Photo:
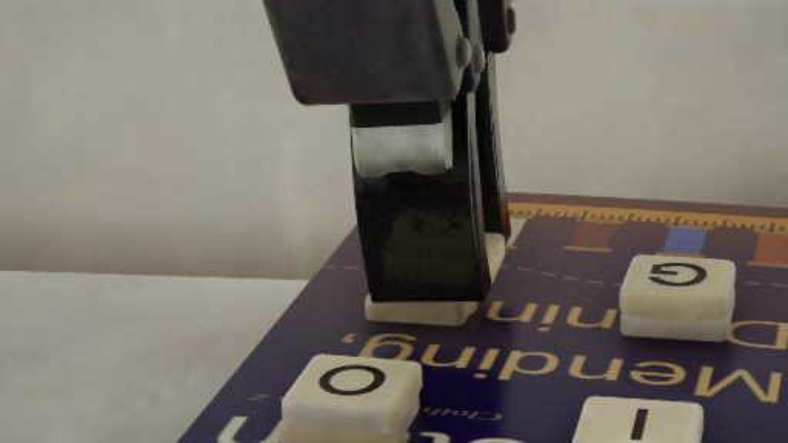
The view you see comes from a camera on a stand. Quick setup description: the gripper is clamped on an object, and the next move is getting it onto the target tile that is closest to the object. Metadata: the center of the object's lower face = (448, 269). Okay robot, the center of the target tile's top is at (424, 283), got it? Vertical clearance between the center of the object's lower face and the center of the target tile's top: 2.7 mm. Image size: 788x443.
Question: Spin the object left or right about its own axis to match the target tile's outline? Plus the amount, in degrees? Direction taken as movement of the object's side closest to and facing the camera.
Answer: 2° left

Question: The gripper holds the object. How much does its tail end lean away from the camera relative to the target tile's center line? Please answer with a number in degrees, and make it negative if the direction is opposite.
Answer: 0

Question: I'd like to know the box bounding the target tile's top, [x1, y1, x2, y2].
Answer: [361, 262, 484, 305]

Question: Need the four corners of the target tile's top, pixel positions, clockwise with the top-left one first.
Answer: (388, 262), (484, 267), (462, 305), (361, 299)

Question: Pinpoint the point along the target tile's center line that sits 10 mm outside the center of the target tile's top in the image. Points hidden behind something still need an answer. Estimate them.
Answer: (422, 234)

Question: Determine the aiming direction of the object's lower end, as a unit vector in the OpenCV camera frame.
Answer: [0.05, 0.94, 0.34]

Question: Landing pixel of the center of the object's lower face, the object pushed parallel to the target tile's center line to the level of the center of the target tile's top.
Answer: (449, 282)

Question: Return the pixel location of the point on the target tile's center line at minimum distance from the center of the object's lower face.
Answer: (423, 269)

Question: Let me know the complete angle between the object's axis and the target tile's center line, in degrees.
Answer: 0
